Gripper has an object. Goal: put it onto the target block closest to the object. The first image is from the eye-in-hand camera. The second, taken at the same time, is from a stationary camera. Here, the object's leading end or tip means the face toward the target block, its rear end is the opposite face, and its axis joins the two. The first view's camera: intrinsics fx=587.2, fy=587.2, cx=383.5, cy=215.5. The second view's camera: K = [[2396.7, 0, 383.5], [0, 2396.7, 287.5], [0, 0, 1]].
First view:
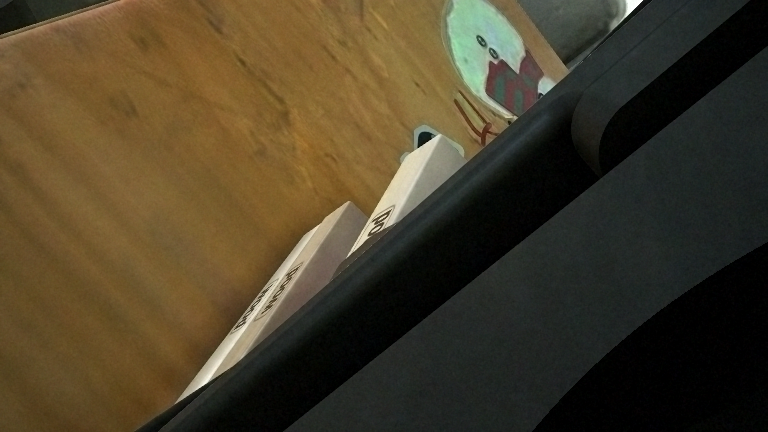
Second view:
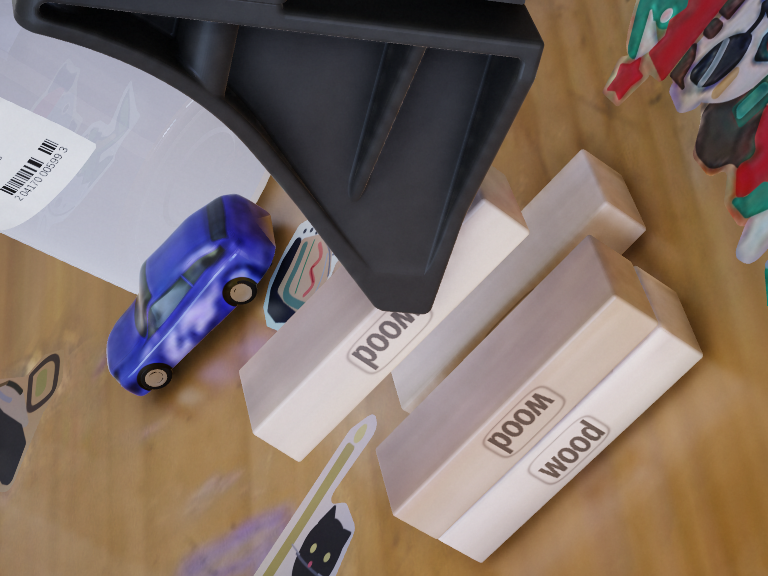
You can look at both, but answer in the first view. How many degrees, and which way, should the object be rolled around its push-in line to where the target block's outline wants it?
2° clockwise.
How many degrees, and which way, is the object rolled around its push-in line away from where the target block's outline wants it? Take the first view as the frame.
2° counterclockwise.
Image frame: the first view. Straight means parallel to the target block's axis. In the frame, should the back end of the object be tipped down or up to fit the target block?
up
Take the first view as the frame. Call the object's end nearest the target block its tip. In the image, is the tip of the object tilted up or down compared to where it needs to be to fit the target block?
up
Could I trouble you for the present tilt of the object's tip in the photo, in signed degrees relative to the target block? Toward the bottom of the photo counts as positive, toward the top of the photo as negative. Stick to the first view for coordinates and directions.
-2°
